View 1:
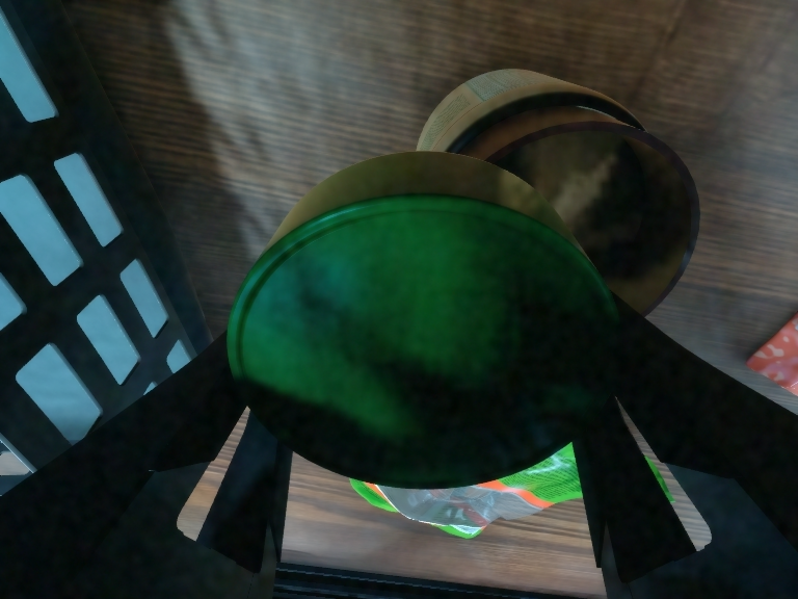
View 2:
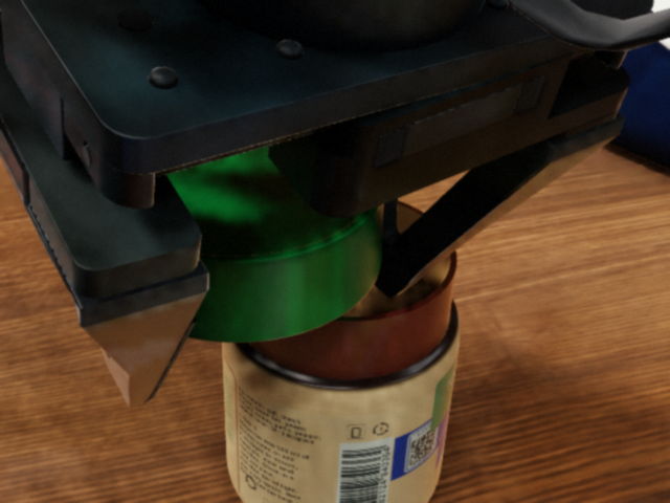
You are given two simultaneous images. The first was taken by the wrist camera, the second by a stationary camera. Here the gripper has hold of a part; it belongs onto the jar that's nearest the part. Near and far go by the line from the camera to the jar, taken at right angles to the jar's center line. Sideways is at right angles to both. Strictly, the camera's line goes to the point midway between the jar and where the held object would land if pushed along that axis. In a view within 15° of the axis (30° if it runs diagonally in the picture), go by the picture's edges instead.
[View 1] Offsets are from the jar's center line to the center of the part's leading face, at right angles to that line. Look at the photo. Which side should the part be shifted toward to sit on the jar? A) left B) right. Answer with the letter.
B

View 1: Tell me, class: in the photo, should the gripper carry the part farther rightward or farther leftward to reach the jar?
It should carry it farther rightward.

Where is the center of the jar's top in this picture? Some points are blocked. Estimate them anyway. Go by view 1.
[557, 260]

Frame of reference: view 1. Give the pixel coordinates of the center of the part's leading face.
[419, 311]

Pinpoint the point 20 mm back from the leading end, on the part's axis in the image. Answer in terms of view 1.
[419, 378]

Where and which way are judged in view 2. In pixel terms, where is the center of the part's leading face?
[243, 252]

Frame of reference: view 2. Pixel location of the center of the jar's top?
[344, 249]

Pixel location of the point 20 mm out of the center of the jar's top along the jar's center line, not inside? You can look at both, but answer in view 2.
[348, 184]

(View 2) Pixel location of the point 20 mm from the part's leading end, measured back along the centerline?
[240, 179]

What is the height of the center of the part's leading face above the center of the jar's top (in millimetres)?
12.6 mm

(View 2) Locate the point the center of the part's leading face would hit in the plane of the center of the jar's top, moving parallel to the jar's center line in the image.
[243, 293]

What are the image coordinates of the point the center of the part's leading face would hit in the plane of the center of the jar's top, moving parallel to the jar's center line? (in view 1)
[418, 280]
